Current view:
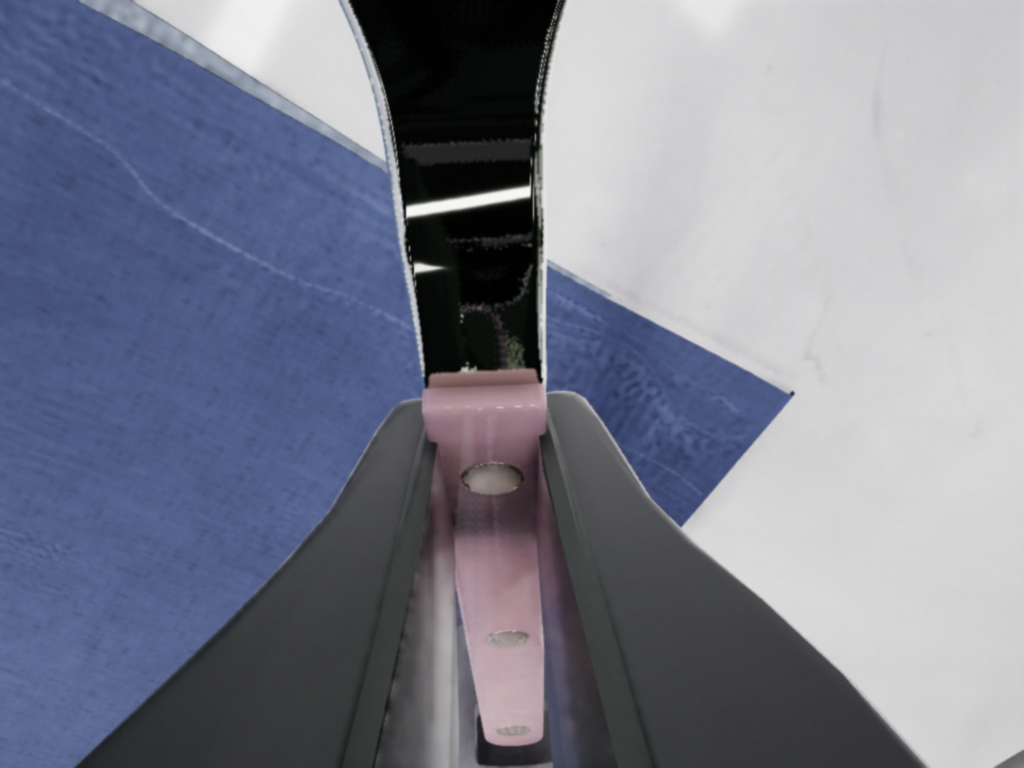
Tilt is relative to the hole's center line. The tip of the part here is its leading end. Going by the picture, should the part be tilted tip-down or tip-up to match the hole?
tip-up
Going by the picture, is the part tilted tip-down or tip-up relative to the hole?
tip-down
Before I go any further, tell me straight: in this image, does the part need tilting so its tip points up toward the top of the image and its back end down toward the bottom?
Yes
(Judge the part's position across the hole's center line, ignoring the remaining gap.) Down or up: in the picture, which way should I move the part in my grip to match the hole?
down
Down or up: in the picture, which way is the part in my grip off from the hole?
up
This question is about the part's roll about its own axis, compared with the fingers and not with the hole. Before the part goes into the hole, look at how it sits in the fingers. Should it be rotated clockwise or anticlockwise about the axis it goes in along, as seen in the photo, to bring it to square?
It should be rotated anticlockwise.
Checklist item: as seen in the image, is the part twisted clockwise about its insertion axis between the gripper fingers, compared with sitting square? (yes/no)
Yes
